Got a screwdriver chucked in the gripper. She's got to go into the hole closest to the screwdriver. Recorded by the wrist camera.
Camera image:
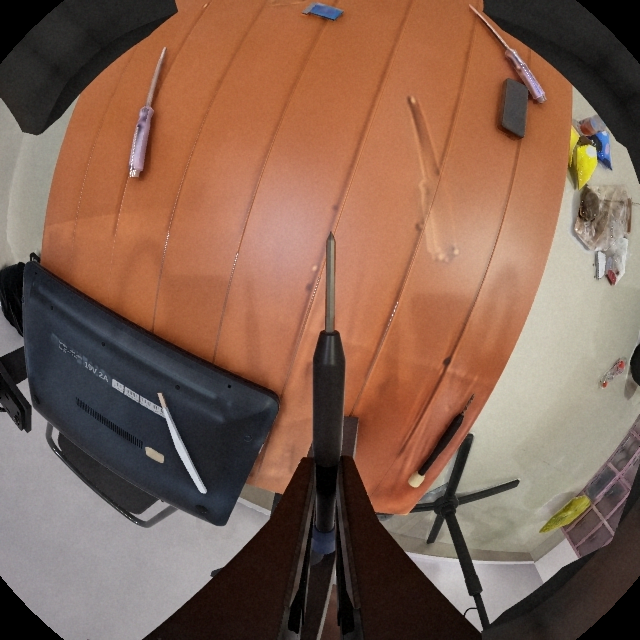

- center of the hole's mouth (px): [308, 553]
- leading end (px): [324, 544]
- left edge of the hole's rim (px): [292, 552]
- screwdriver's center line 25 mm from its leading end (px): [325, 517]
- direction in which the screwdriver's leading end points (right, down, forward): [-0.01, 0.97, 0.26]
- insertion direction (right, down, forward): [0.00, 0.96, 0.27]
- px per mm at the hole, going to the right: 2.1
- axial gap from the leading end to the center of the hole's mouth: 4.8 mm
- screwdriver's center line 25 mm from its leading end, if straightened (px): [324, 517]
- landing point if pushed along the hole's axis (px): [324, 549]
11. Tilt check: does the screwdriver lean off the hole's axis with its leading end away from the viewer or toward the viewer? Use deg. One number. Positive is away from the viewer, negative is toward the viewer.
0
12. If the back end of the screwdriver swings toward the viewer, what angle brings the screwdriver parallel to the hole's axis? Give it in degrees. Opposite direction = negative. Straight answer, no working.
0
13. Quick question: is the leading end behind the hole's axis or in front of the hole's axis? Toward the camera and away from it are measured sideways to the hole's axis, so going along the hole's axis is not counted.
behind
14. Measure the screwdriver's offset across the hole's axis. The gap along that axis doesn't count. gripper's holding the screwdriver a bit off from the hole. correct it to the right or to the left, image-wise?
to the left
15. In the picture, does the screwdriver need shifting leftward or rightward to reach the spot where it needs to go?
It needs shifting leftward.
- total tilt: 1°
